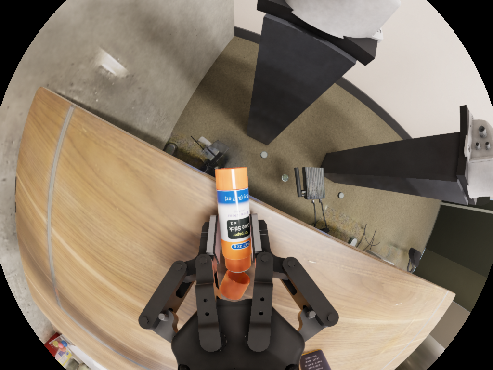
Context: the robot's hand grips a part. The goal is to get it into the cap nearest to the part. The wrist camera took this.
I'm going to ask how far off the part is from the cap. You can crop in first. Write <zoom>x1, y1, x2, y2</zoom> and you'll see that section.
<zoom>180, 170, 350, 340</zoom>
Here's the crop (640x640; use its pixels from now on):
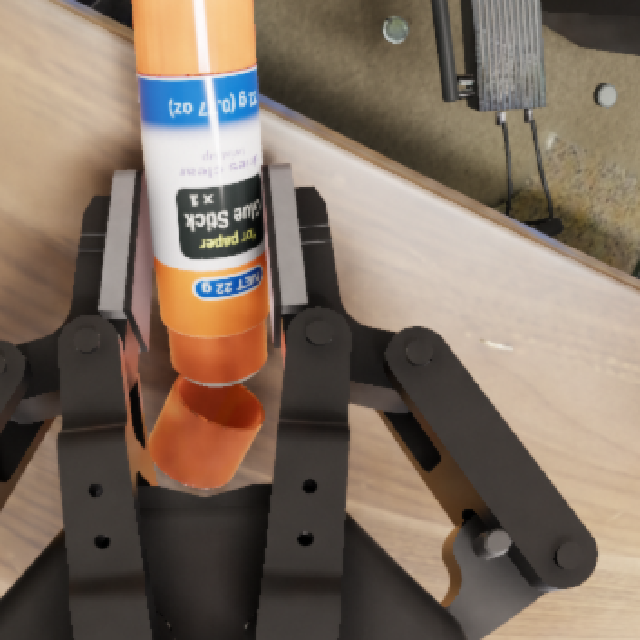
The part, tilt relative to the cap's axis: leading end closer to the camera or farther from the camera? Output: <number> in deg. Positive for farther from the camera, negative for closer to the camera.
9
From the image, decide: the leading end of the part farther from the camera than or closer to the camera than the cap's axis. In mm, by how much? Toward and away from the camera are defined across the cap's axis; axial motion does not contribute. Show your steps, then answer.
Leading end at (219, 364), cap at (220, 399)
Gap along the axis ≈ 15.3 mm
Pushed straight in, it lands at (199, 407)
Its miss has a component of 15.8 px closer to the camera
Scale that way ≈ 1.86 px/mm
Offset = 15.8 / 1.86 = 8.5 mm
Answer: Closer, 8.5 mm
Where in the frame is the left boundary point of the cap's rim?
(179, 380)
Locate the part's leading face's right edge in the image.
(262, 368)
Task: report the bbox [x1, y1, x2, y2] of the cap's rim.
[178, 373, 261, 427]
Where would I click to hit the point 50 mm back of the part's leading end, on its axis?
(205, 187)
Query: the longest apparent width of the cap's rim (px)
89 px
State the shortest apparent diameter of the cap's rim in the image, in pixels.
45 px
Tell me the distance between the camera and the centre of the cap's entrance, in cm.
19.6 cm
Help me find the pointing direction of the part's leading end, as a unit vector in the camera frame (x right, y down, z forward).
[0.05, 0.99, 0.13]
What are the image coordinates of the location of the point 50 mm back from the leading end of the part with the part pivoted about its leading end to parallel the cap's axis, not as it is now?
(296, 198)
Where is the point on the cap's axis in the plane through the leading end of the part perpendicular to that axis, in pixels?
(240, 357)
